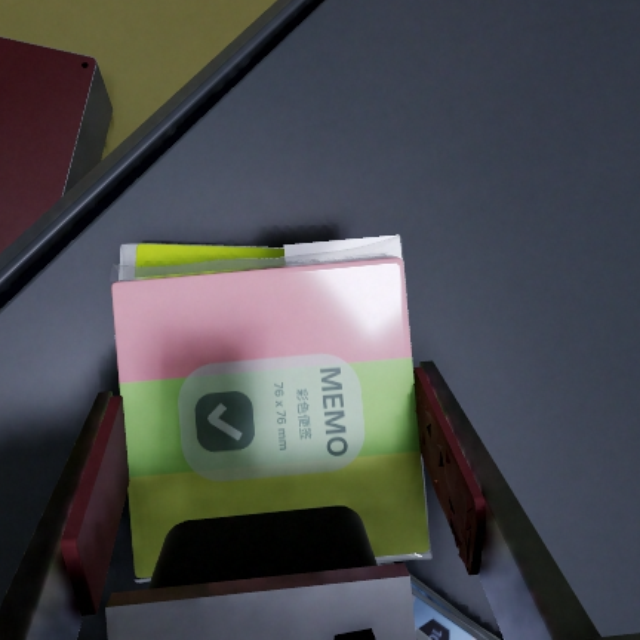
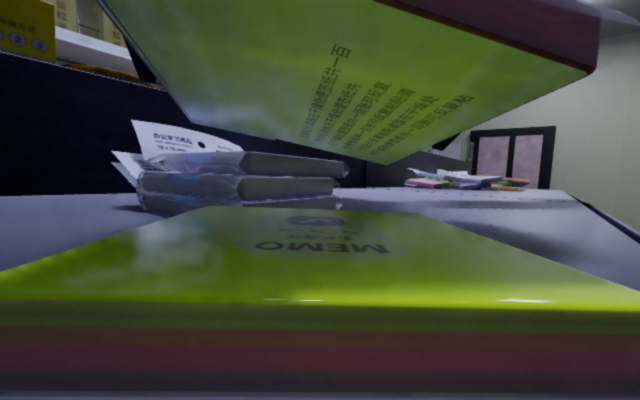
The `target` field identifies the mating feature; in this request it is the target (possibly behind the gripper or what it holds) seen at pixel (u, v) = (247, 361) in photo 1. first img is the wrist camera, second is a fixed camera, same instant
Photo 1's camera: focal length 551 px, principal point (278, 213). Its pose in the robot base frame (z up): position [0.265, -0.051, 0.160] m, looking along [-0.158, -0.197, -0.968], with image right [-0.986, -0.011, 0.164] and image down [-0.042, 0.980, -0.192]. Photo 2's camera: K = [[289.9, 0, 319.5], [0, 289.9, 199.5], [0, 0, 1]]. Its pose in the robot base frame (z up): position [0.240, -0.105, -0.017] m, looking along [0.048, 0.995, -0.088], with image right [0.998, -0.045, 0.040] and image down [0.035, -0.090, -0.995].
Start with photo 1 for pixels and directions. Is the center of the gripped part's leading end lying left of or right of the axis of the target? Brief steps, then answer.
Leading end at (273, 406), target at (247, 361)
Gap along the axis ≈ 30.0 mm
Pushed straight on, it lands at (259, 393)
Its miss has a component of 11.5 px right
Scale that way ≈ 2.98 px/mm
Offset = 11.5 / 2.98 = 3.9 mm
Answer: right

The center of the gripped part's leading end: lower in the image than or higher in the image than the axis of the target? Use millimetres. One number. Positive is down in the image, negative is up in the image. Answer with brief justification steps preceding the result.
Leading end at (273, 406), target at (247, 361)
Gap along the axis ≈ 30.0 mm
Pushed straight on, it lands at (259, 393)
Its miss has a component of 32.7 px down in the image
Scale that way ≈ 3.11 px/mm
Offset = 32.7 / 3.11 = 10.5 mm
Answer: 10.5

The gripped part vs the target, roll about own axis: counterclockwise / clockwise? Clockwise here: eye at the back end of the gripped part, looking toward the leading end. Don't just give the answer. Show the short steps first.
Across its leading end, its midline runs from (131, 419) to (414, 394)
Matched to the target, that would run from (131, 403) to (414, 410)
So it's rolled about 6° counterclockwise
Answer: counterclockwise

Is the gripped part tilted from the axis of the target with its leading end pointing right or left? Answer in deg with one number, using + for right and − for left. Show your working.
Leading end at (273, 406)
10 mm back along its center line: (272, 419)
If it were straight, that would be at (278, 412)
The difference has a component of 6.1 px left
At about 3.77 px/mm, that's 6.1 / 3.77 = 1.6 mm
Its back end leans asin(1.6 / 10) = 9° that way, so its leading end points right
Answer: 9

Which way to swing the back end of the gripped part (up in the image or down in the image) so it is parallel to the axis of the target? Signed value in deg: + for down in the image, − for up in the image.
-10

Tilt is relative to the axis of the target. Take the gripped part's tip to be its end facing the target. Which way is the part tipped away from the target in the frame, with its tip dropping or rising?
rising
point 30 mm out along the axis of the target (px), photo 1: (259, 368)
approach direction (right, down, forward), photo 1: [-0.16, 0.19, 0.97]
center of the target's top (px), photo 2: (318, 228)
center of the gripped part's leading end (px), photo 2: (305, 106)
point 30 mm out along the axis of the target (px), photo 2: (323, 96)
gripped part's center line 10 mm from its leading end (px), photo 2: (313, 70)
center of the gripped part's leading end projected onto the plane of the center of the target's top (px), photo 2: (301, 221)
